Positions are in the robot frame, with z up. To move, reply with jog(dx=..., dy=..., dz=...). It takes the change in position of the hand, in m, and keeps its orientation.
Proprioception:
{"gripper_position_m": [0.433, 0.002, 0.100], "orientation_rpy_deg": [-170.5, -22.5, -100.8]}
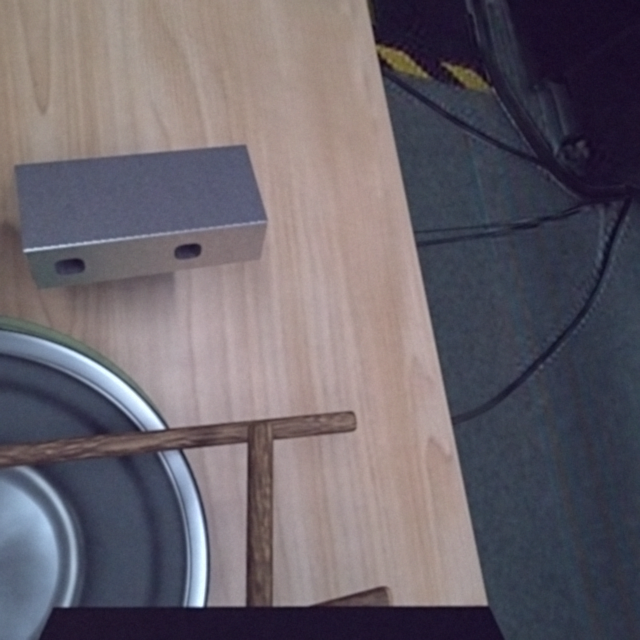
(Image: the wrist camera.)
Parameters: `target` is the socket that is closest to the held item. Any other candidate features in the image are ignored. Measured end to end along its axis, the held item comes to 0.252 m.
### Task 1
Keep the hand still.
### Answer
jog(dx=0.000, dy=0.000, dz=0.000)

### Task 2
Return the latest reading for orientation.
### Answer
[-170.5, -22.5, -100.8]
